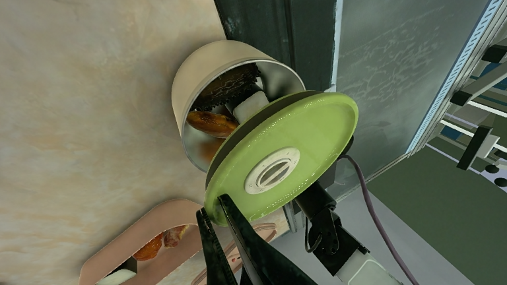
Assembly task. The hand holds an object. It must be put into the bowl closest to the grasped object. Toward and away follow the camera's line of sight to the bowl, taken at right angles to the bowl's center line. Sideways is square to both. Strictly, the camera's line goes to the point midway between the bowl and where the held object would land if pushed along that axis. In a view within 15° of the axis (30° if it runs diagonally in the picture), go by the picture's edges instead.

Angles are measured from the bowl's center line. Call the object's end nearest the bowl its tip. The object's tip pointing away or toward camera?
toward
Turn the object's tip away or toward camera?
away
